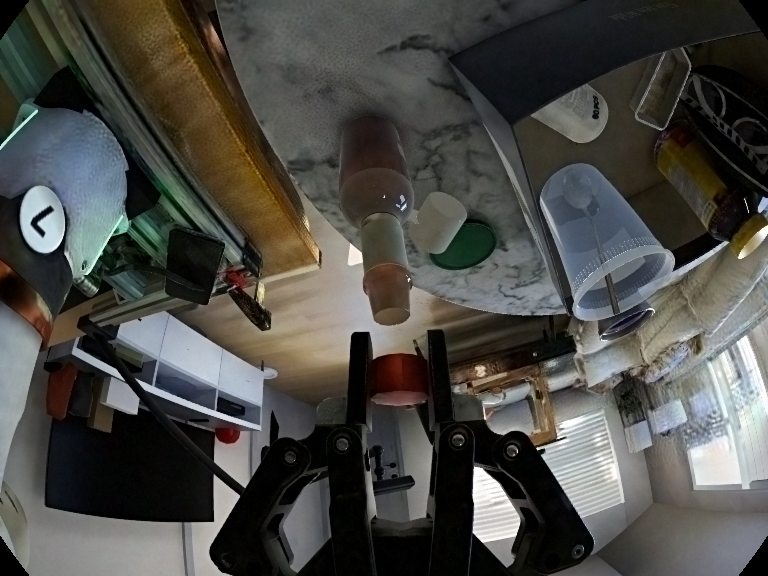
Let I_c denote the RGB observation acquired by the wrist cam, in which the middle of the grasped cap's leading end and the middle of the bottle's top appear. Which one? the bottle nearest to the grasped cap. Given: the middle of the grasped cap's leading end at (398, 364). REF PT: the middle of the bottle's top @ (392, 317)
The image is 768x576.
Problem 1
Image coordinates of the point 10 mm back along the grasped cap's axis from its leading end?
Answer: (399, 387)
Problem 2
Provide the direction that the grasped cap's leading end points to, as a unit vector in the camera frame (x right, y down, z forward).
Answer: [0.00, -0.82, 0.58]
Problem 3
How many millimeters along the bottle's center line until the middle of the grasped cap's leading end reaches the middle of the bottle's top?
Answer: 29 mm
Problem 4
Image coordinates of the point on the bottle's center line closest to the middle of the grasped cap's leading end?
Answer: (398, 373)
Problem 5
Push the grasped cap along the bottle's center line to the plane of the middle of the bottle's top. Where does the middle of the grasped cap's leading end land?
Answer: (391, 305)
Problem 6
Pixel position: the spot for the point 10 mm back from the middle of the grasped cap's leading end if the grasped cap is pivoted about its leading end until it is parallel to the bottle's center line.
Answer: (401, 387)
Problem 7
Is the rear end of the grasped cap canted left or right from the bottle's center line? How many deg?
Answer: left, 5 degrees
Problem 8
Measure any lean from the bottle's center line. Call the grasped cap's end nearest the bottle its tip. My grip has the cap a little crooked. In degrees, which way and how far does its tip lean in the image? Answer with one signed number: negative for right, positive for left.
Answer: -5°
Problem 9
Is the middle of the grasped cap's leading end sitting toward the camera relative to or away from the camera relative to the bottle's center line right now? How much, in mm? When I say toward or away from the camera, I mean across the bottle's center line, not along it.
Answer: toward, 11 mm
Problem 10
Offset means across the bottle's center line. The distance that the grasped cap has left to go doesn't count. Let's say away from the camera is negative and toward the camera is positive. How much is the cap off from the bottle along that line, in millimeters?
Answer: +11 mm
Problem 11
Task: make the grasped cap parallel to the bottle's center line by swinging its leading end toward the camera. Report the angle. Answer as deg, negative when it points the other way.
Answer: 1
